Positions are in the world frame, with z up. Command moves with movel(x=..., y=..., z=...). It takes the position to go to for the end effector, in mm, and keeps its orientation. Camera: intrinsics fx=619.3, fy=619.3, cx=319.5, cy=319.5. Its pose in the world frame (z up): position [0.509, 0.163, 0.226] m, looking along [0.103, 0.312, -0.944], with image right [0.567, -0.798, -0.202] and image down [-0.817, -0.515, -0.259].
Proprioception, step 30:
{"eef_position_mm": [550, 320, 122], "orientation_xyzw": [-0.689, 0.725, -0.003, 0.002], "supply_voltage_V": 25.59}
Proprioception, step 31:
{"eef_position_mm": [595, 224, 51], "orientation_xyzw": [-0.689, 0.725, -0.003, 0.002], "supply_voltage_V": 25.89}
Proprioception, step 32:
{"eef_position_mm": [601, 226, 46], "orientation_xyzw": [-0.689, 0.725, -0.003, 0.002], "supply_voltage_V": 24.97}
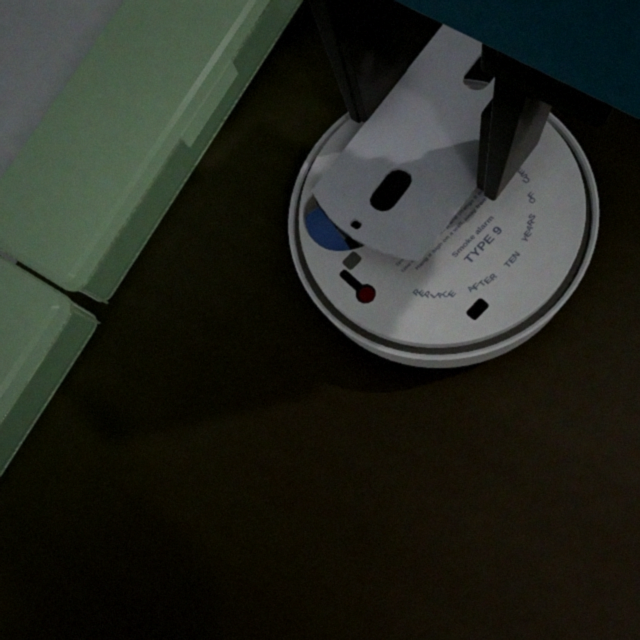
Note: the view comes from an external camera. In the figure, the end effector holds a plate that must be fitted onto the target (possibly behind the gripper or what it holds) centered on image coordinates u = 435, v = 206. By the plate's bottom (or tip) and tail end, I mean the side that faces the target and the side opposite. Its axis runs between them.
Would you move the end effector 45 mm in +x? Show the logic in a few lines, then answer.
Now at [601, 226, 46]
Move by [45, 0, 0]
x: 601 + 45 = 646
y: 226 + 0 = 226
z: 46 + 0 = 46
Final answer: movel(x=646, y=226, z=46)

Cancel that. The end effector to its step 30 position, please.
movel(x=550, y=320, z=122)

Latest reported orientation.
[-0.689, 0.725, -0.003, 0.002]

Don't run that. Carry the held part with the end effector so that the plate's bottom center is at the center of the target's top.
movel(x=583, y=216, z=38)
